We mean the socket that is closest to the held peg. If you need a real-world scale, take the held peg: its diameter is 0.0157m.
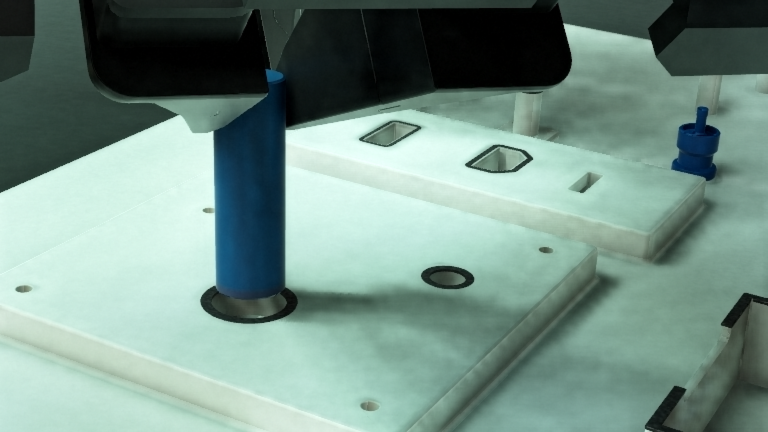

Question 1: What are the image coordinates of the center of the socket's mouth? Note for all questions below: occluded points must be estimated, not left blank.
[249, 300]

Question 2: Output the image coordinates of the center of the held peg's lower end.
[250, 287]

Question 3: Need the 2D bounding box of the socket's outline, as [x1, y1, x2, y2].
[211, 283, 286, 318]

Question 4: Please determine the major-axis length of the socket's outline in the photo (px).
76

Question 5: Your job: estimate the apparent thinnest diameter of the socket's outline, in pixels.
34

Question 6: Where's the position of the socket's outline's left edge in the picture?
[211, 300]

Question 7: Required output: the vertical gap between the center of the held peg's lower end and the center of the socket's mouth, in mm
3.3

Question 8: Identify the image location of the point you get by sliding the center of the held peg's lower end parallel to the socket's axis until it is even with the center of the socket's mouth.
[250, 300]

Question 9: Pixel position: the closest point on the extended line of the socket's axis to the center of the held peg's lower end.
[249, 287]

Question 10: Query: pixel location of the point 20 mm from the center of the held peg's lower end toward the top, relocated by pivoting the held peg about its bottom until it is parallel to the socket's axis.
[252, 206]

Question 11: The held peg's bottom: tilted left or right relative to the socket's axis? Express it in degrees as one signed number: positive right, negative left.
1.3

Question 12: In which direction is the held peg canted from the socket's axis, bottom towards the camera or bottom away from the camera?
Towards

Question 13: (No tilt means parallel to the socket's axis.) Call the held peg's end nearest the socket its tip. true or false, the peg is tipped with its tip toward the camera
true

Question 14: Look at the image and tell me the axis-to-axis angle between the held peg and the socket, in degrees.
5.2
